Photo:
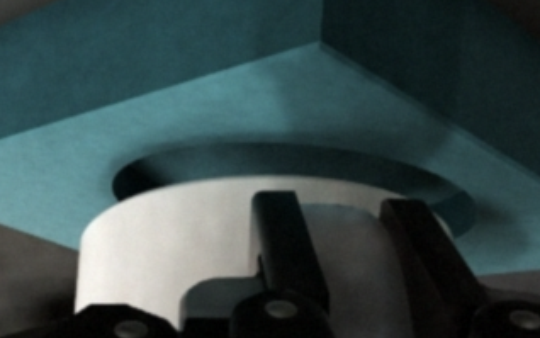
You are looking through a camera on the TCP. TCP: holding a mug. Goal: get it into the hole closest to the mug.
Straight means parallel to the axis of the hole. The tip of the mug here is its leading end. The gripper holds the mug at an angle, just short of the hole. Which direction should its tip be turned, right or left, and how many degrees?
Right, 5 degrees
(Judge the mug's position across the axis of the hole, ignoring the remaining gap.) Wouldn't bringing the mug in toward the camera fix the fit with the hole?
No
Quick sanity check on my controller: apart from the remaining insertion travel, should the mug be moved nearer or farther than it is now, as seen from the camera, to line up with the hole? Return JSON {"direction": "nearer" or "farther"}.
{"direction": "farther"}
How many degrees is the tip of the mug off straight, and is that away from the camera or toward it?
6°, away from the camera
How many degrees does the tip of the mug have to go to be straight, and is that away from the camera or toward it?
6°, toward the camera
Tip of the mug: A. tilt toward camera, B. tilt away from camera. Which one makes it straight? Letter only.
A
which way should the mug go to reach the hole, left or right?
right
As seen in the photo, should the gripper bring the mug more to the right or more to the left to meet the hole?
It should bring it more to the right.
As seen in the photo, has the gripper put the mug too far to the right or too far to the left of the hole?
It has put it too far to the left.
